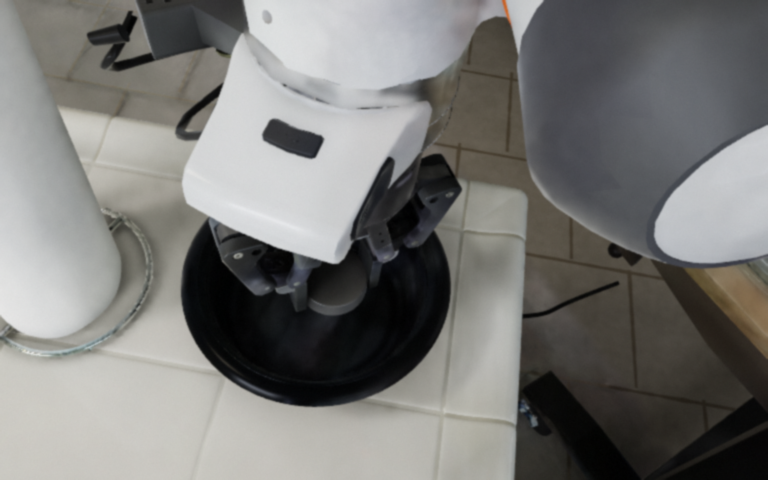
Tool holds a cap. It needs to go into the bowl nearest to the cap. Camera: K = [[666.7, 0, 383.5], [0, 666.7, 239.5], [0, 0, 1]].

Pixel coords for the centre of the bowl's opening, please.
x=317, y=271
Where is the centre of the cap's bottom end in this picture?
x=332, y=284
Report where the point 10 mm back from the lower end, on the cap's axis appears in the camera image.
x=332, y=277
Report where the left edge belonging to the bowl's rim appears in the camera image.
x=200, y=267
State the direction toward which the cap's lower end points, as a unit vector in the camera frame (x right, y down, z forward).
[-0.10, 0.52, 0.85]
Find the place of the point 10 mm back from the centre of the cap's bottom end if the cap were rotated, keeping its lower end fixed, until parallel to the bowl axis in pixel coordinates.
x=332, y=277
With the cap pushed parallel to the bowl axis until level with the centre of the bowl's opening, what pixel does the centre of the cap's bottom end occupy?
x=332, y=286
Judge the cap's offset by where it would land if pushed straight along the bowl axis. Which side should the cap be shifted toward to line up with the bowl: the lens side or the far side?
the far side
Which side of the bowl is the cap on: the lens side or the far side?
the lens side
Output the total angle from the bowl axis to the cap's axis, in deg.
0 degrees
